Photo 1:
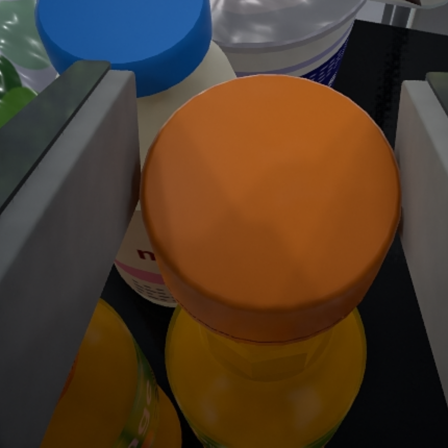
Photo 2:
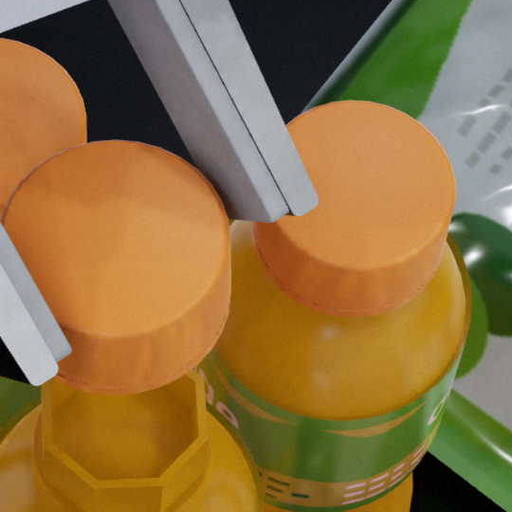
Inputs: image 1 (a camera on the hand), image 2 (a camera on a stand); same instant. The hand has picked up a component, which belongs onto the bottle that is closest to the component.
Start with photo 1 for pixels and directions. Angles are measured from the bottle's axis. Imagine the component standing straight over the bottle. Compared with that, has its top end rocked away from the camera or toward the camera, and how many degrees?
Toward the camera, 3.2 degrees.

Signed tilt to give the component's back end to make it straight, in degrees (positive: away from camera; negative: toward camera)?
+3.2°

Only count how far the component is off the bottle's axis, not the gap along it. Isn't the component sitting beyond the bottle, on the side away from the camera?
No
